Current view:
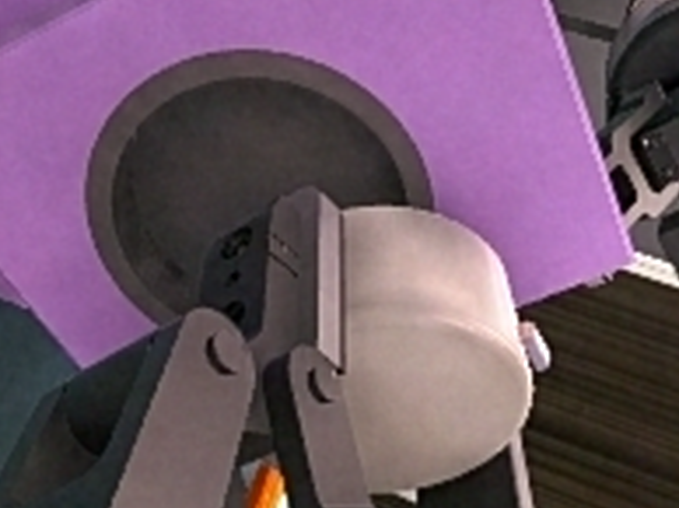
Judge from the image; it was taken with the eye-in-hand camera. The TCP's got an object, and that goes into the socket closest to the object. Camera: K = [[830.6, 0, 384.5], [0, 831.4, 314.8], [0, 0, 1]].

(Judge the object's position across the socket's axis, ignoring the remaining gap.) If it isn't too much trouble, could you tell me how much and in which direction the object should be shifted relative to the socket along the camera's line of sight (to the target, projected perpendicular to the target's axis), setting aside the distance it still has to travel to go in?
12.4 mm toward the camera
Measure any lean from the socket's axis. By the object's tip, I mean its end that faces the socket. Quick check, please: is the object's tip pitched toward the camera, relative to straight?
Yes
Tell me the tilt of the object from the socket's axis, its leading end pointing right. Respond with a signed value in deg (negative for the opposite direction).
-5
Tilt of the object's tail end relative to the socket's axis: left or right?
right
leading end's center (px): (374, 309)
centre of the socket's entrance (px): (262, 223)
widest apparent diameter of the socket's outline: 301 px
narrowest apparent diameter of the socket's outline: 262 px
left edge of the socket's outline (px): (111, 207)
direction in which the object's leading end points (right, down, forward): [-0.08, -0.73, 0.68]
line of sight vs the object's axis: 47°
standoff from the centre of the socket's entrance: 8.0 mm
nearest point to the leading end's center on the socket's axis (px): (257, 243)
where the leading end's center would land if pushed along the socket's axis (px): (373, 288)
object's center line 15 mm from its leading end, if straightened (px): (374, 354)
